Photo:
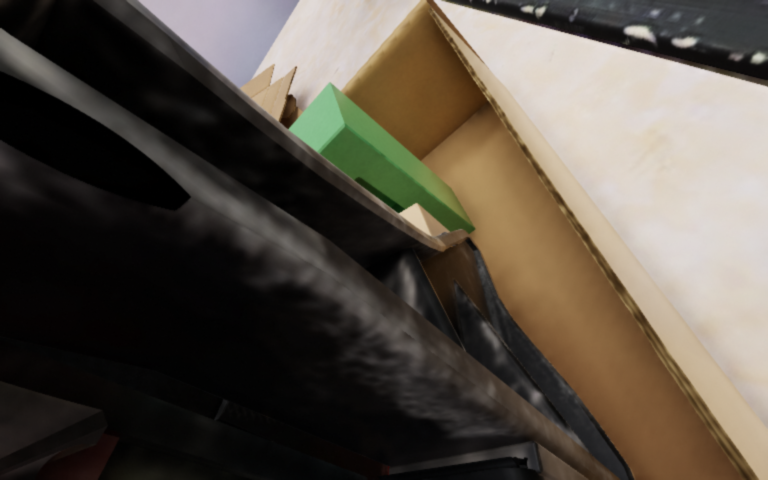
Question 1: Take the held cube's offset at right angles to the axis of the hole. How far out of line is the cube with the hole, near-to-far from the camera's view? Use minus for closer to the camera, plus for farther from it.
-4.4 mm

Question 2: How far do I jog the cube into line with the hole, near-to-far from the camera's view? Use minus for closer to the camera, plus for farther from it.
+4.4 mm

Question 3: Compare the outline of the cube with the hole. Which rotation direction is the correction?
Counterclockwise

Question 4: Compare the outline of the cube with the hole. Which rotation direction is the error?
Clockwise

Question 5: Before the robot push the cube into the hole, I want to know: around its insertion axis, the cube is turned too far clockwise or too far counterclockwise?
Too far clockwise

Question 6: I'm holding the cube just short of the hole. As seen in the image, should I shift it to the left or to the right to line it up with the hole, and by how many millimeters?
To the left, 13.2 mm

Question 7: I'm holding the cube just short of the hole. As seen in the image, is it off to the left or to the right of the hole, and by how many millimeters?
To the right, 13.2 mm

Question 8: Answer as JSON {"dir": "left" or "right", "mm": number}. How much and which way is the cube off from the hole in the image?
{"dir": "right", "mm": 13.2}

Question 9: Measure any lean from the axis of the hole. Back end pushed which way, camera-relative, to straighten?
Toward the camera.

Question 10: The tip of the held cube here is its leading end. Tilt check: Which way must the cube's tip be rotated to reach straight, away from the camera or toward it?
The tip must be rotated 13° away from the camera.
